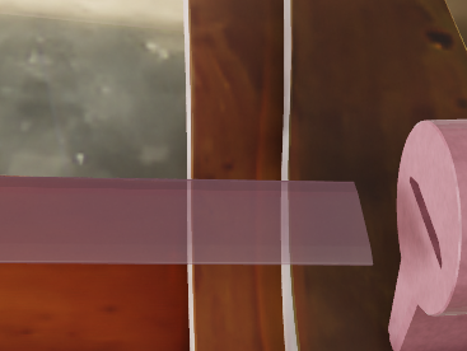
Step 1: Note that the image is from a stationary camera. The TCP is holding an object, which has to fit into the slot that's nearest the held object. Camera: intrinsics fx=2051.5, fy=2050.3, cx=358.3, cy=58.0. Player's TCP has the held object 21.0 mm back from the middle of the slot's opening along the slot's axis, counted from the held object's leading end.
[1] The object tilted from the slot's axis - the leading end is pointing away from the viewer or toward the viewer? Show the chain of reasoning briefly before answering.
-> If it were straight, the object would be seen about 73° from end-on
It's seen about 75° from end-on
Its rear end leans 75 - 73 = 2° away from the viewer, so its leading end points toward the viewer
Final answer: toward
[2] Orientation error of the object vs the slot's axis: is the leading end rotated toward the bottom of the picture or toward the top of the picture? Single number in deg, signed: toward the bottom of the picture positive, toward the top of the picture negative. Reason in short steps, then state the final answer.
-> Leading end at x=363, y=221
50 mm back along its center line: x=201, y=219
If it were straight, that would be at x=203, y=228
The difference has a component of 9.2 px toward the top of the picture
At about 3.35 px/mm, that's 9.2 / 3.35 = 2.7 mm
Its rear end leans asin(2.7 / 50) = 3° that way, so its leading end points toward the bottom of the picture
Final answer: 3
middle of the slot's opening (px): x=426, y=217
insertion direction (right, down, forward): [0.96, -0.02, 0.29]
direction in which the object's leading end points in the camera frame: [0.97, 0.03, 0.25]
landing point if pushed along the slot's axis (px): x=428, y=218
